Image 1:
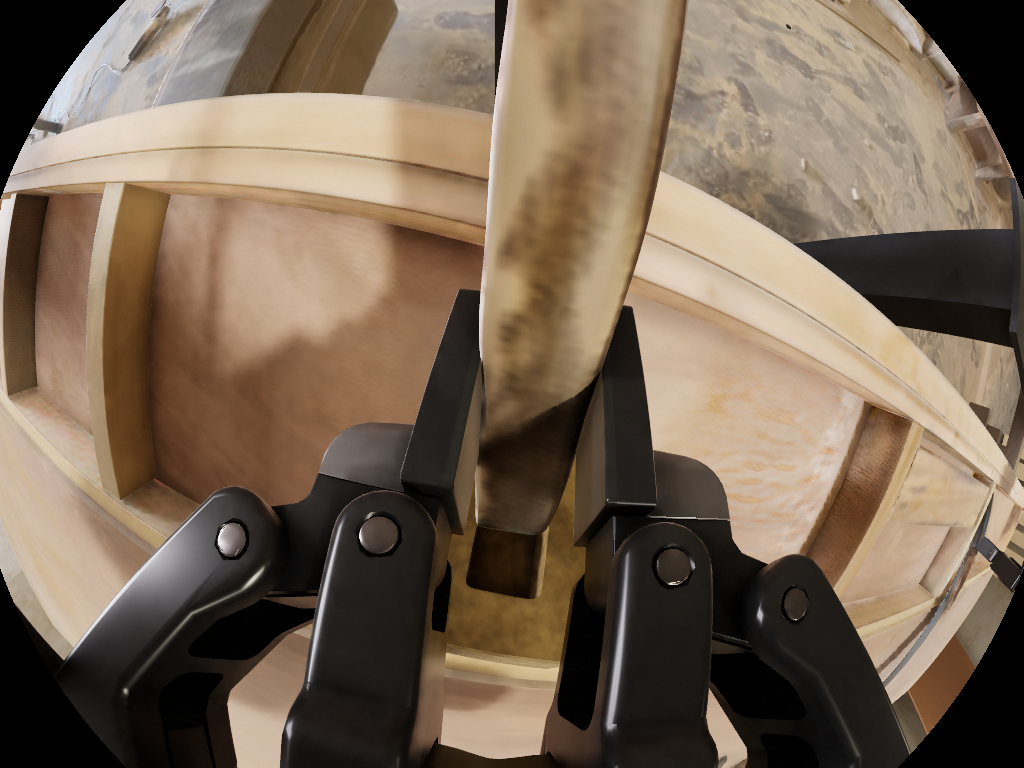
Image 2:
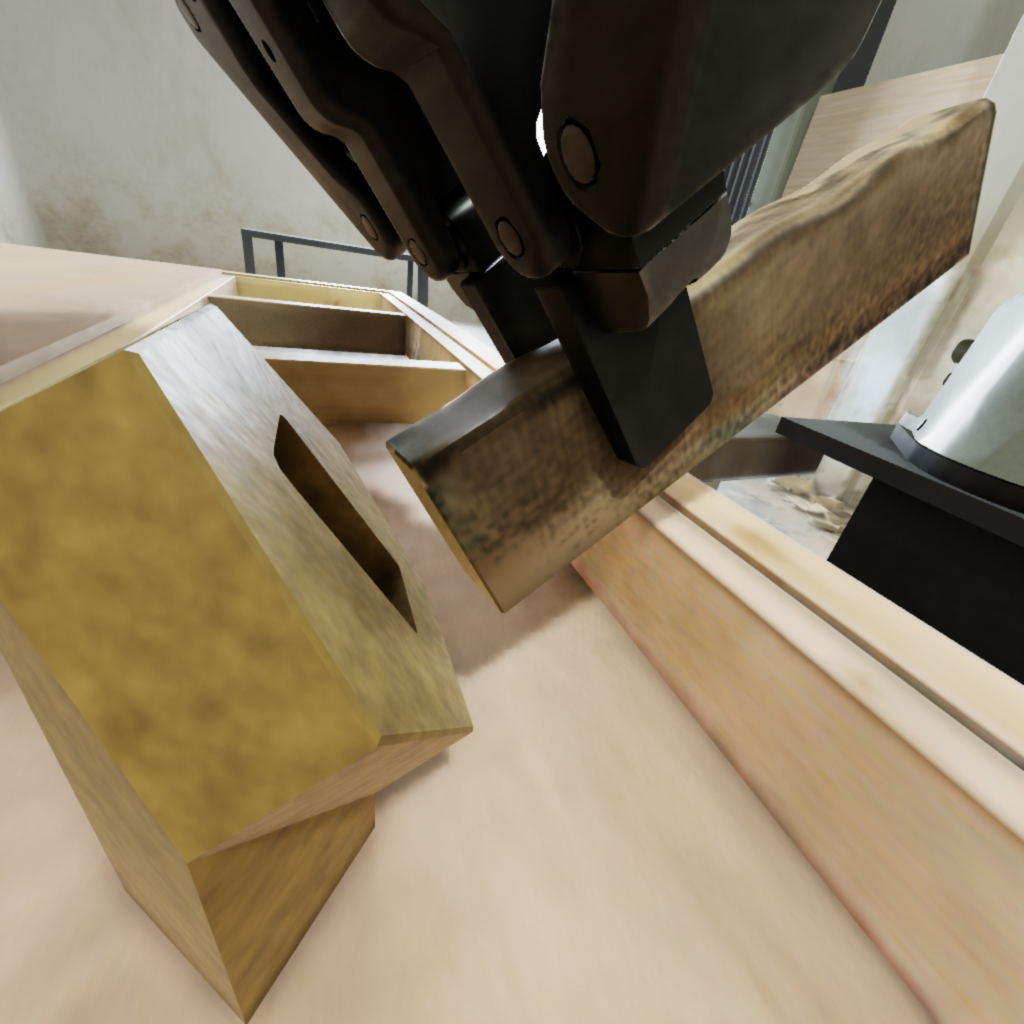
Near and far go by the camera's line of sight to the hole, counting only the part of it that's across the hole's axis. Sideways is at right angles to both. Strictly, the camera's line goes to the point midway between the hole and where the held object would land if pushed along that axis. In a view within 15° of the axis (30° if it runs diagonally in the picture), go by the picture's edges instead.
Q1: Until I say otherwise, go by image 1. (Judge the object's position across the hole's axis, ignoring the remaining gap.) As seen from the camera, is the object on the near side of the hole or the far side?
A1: far
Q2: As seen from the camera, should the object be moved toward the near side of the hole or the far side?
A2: near
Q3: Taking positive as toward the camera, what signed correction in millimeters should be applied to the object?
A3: +10 mm
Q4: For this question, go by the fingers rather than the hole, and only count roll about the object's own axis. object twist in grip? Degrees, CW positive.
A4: +2.8°
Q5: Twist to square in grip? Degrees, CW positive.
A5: -2.8°
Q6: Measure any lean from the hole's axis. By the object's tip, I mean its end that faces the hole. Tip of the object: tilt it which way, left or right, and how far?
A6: 9.2° to the left
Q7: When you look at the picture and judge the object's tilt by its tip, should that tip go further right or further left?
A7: The tip should go further left.
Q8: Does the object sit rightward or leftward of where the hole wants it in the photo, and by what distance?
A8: Leftward, 7 mm
